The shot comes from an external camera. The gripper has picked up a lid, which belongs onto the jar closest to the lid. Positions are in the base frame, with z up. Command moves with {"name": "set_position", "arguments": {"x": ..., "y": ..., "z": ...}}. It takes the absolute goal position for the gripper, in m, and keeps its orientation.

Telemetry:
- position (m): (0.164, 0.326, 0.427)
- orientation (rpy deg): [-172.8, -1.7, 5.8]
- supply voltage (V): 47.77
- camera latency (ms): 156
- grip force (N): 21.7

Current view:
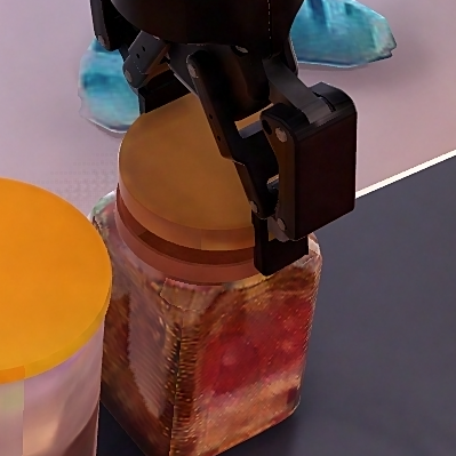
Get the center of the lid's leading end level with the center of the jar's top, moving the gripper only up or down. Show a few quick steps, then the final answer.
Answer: Now at (0.164, 0.326, 0.427)
Move by (0.000, 0.000, -0.017)
x: 0.164 + 0.000 = 0.164
y: 0.326 + 0.000 = 0.326
z: 0.427 - 0.017 = 0.410
Answer: {"name": "set_position", "arguments": {"x": 0.164, "y": 0.326, "z": 0.410}}
